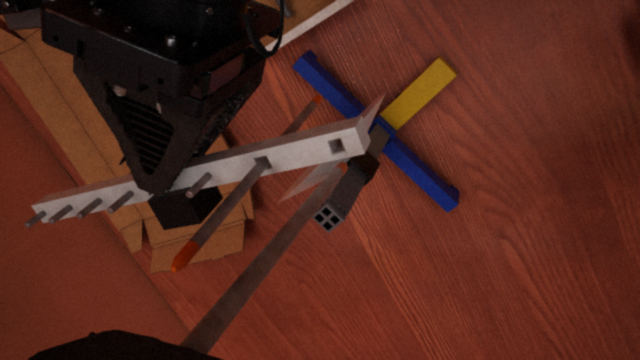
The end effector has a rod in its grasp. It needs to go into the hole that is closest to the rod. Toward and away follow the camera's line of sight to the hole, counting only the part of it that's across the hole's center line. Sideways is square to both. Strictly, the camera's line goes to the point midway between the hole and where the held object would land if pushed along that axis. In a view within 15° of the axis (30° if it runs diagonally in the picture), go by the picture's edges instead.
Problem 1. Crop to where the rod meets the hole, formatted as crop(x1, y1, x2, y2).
crop(280, 130, 380, 230)
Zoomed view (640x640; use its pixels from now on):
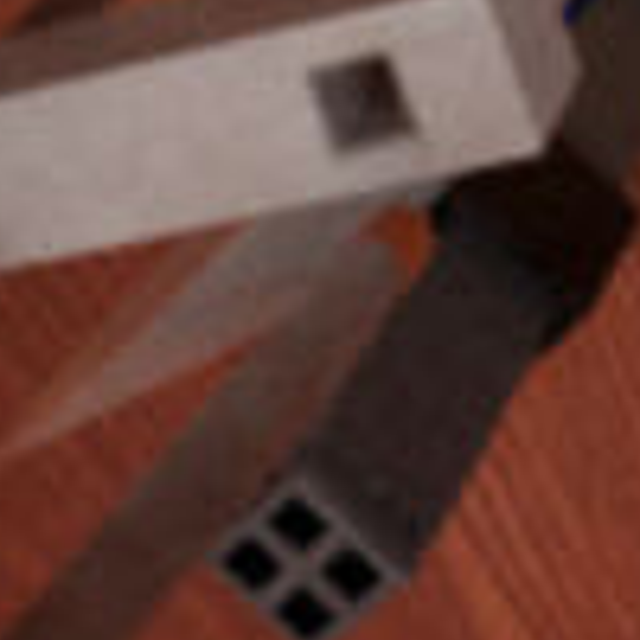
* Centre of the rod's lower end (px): (410, 224)
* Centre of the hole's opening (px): (359, 105)
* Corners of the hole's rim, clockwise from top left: (304, 75), (384, 56), (413, 134), (334, 153)
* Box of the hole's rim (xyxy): [304, 56, 413, 153]
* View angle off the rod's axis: 19°
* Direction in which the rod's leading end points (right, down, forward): [0.25, -0.28, 0.93]
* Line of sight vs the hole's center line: 29°
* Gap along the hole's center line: 2.5 mm
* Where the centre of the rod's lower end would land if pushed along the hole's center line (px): (418, 209)
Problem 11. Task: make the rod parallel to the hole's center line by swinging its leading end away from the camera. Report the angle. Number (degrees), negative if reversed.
-12
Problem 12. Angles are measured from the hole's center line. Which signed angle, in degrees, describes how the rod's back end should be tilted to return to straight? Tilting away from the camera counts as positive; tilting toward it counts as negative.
+12°
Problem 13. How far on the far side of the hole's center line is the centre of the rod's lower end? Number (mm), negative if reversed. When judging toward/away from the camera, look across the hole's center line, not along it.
4.8
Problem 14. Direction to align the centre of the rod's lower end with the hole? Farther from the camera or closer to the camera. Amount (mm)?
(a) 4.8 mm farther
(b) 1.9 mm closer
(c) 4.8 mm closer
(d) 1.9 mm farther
c
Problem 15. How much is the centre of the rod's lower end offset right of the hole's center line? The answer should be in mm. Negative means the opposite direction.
7.6
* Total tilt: 12°
